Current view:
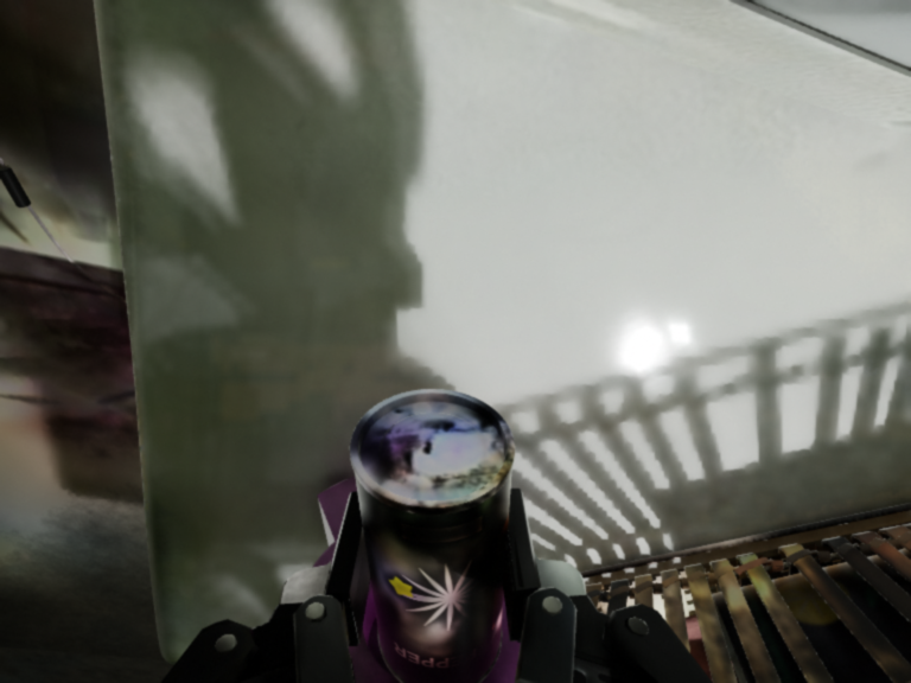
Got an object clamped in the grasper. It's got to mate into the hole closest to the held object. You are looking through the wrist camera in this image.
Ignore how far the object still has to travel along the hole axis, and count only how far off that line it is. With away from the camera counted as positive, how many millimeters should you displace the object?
7.2 mm
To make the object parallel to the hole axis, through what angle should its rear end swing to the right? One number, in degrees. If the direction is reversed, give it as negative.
1.0
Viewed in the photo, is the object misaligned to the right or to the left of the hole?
Right
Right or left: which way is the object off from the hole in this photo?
It's off to the right.
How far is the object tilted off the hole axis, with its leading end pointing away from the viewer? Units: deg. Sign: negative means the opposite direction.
-4.2
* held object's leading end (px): (439, 628)
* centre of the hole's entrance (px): (422, 616)
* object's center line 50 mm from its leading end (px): (435, 535)
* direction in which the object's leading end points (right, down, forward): [0.01, 0.83, 0.55]
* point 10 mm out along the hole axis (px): (422, 602)
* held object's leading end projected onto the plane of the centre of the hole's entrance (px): (439, 636)
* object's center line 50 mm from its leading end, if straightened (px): (439, 546)
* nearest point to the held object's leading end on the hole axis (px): (422, 609)
